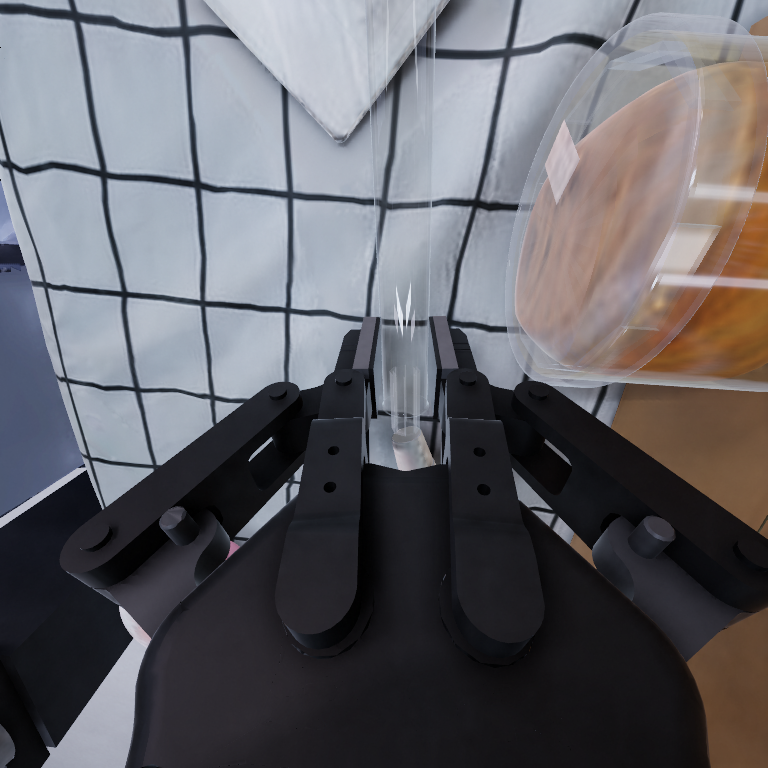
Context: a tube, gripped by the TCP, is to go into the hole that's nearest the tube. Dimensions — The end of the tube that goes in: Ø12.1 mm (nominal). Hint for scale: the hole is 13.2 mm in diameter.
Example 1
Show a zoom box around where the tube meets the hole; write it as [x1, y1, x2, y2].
[330, 340, 470, 480]
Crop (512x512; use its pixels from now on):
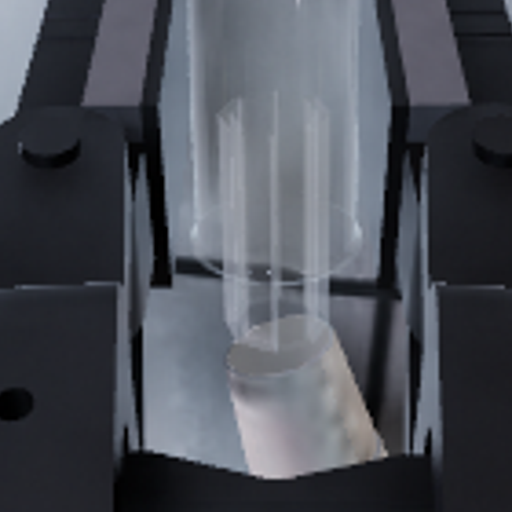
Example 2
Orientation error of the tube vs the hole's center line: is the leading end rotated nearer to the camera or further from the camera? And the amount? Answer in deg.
Further, 8 degrees
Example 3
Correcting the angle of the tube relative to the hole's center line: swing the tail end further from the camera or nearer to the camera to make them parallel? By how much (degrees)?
Further, 8 degrees
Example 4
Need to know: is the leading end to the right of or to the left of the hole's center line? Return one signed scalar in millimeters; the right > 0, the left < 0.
0.7
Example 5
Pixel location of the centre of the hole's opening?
(278, 345)
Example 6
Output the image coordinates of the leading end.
(276, 321)
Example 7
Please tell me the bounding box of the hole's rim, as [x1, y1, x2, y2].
[229, 317, 328, 374]
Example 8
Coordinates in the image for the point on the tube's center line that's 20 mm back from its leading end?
(274, 183)
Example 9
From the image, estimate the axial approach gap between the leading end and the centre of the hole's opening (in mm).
4.3 mm
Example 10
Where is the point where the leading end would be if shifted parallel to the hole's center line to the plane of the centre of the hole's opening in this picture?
(285, 350)
